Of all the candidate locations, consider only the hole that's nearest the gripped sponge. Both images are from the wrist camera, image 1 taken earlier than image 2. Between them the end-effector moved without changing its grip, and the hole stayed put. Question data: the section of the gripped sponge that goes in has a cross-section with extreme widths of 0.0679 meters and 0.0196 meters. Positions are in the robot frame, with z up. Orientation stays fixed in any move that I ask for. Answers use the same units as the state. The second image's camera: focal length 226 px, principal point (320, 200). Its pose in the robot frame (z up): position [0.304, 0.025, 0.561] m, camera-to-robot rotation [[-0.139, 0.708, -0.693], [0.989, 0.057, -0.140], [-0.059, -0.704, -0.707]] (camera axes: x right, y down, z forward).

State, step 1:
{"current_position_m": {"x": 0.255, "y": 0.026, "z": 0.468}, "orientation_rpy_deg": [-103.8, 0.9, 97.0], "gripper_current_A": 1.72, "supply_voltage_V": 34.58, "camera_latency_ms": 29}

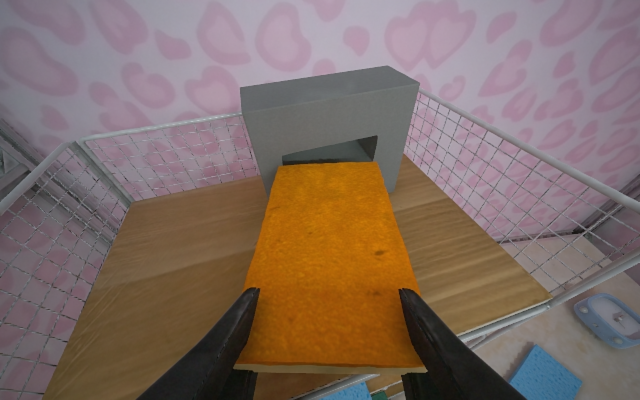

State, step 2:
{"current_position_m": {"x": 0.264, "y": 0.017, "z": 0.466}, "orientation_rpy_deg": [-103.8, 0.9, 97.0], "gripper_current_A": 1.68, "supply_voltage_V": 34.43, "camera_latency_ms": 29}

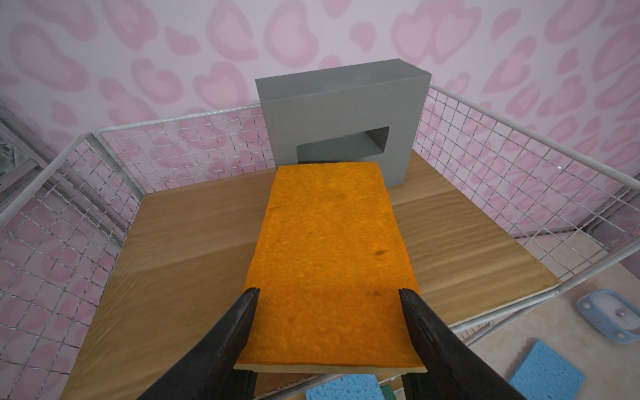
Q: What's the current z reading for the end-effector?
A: 0.466

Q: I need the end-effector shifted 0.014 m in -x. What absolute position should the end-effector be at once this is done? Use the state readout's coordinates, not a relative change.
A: {"x": 0.250, "y": 0.017, "z": 0.466}
